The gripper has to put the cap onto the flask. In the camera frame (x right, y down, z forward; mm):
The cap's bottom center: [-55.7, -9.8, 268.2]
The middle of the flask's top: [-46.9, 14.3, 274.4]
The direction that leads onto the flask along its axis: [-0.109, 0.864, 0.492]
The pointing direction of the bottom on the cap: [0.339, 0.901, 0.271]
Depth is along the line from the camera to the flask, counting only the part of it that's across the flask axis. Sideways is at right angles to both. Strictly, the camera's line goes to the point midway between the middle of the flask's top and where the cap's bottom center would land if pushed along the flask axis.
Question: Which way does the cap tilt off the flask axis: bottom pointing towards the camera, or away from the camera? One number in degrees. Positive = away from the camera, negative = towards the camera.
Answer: -17

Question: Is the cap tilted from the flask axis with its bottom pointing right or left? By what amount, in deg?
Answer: right, 24°

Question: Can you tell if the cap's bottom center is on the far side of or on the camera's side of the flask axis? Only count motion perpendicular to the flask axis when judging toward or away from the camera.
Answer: far side

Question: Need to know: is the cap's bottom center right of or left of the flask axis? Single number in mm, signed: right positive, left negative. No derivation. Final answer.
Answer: -10.2
